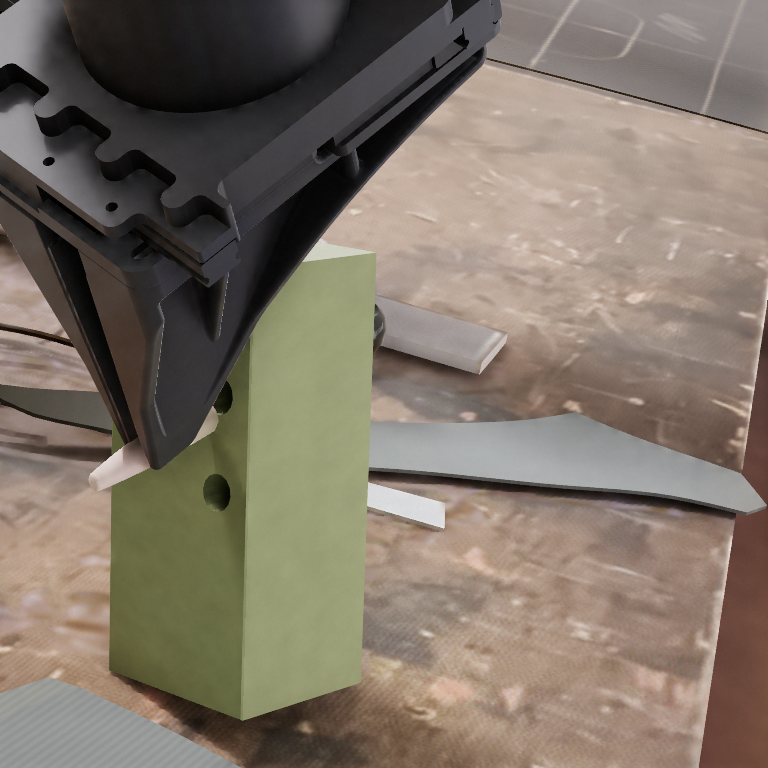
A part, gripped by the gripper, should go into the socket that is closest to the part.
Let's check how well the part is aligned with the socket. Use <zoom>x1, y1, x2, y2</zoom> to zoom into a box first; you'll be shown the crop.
<zoom>80, 340, 240, 500</zoom>
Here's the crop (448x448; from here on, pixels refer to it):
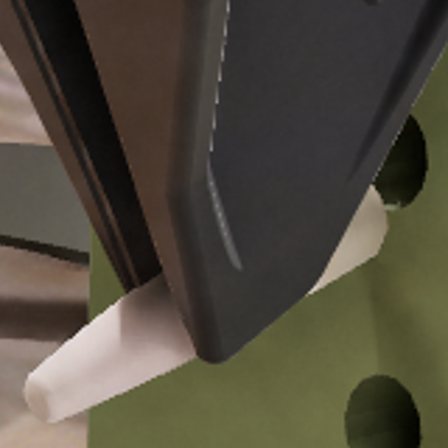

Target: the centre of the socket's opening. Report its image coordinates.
(388, 156)

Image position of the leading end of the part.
(367, 203)

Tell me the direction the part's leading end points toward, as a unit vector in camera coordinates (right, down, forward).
[0.74, -0.45, 0.50]

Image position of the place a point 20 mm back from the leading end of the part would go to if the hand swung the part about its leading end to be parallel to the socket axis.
(188, 236)

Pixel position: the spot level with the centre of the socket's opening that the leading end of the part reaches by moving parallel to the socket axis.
(379, 200)

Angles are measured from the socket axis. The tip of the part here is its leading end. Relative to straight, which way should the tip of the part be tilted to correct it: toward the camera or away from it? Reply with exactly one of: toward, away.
away

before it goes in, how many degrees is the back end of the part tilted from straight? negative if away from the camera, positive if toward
-14.9°

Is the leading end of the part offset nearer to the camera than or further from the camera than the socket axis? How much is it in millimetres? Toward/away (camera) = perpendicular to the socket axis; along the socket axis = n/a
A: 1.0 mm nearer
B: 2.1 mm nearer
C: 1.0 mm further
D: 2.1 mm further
D

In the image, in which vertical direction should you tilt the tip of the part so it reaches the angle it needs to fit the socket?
Down

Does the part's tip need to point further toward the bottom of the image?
Yes
